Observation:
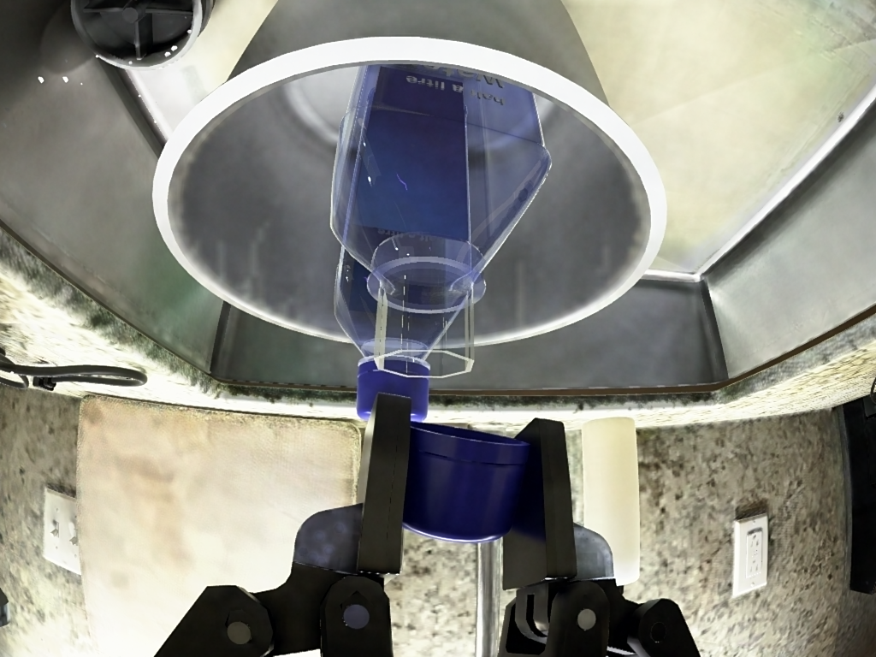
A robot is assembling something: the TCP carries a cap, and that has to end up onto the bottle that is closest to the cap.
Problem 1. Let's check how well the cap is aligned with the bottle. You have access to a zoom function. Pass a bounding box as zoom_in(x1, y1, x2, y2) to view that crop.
zoom_in(250, 190, 610, 550)
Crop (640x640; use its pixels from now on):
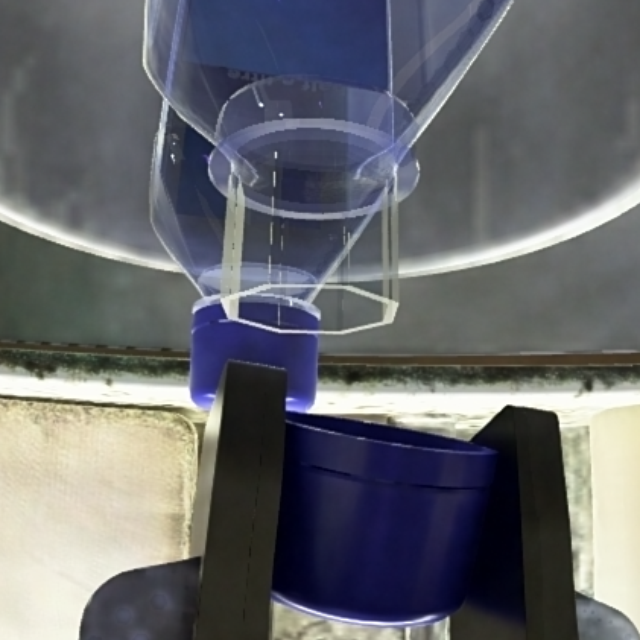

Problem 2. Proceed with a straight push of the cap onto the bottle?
Not yet. Swing the cap's tail end 9° right and 12° to the near side, pivoting on its leading end. Move the cap 9.7 mm left and 4.0 mm to the far side. Then guide it straight on.
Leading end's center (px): (378, 431)
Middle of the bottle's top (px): (309, 311)
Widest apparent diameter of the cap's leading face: 241 px
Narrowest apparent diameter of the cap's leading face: 19 px
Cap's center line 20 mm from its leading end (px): (351, 576)
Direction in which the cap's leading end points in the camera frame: [0.18, -0.97, 0.16]
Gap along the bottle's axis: 17.4 mm
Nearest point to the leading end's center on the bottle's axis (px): (306, 434)
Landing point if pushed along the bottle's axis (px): (379, 304)
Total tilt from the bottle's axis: 15°
